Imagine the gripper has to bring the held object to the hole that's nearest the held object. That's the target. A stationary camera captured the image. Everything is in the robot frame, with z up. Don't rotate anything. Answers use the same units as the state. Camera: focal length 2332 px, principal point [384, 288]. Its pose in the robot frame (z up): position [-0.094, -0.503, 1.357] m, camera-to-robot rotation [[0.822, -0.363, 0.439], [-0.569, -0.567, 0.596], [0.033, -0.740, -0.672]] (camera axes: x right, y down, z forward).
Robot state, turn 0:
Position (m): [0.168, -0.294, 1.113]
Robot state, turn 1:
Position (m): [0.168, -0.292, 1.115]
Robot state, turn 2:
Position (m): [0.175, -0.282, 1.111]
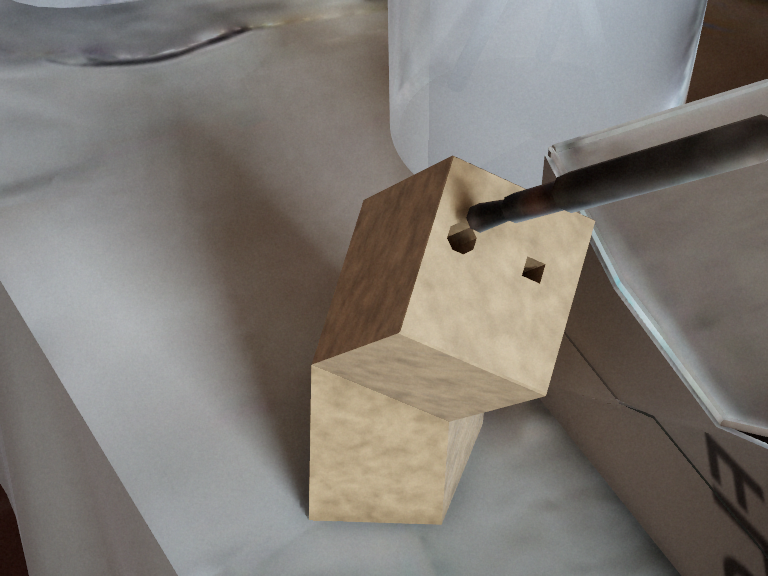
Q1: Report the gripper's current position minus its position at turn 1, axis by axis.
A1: [0.007, 0.010, -0.004]
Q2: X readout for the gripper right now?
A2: 0.175
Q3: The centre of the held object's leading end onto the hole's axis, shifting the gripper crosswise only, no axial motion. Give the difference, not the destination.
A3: [-0.003, -0.002, -0.002]
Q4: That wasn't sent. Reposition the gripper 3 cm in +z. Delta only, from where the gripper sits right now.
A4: [0.000, 0.000, 0.030]
